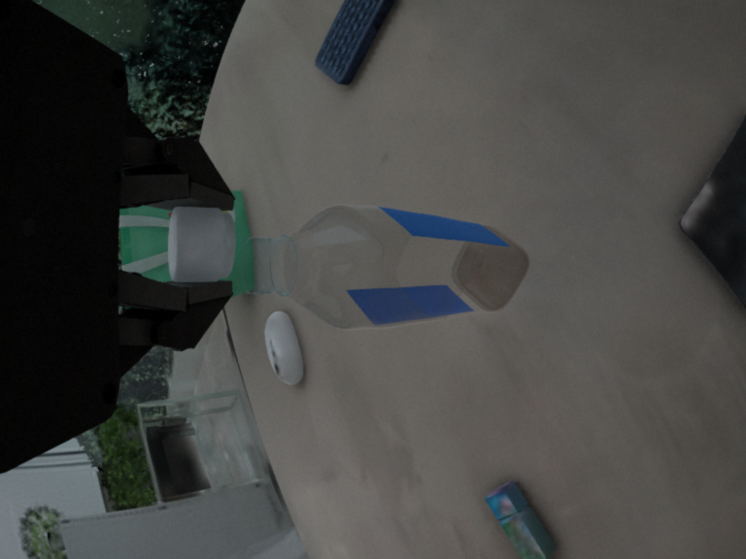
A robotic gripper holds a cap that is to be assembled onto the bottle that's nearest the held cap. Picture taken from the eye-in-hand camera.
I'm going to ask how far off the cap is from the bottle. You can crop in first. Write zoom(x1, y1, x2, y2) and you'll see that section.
zoom(130, 160, 300, 330)
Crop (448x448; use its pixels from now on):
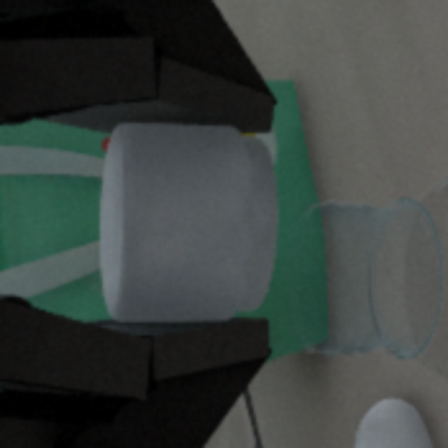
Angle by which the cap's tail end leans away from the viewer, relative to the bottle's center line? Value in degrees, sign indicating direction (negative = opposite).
1
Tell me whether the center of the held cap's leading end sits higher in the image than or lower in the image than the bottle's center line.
higher
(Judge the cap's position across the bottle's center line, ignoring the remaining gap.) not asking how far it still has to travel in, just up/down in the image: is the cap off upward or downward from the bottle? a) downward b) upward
b
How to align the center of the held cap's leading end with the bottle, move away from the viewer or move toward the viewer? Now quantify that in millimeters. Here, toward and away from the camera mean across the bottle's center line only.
toward, 1 mm
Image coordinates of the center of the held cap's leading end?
(252, 223)
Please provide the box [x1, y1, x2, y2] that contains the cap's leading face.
[231, 136, 278, 310]
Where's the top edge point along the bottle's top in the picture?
(322, 199)
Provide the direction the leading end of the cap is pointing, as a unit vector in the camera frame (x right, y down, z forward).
[0.78, -0.02, 0.63]
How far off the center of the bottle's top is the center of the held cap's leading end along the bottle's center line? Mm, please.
12 mm
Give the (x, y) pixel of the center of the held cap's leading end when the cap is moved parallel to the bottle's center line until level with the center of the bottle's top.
(318, 225)
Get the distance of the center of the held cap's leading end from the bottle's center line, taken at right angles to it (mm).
9 mm
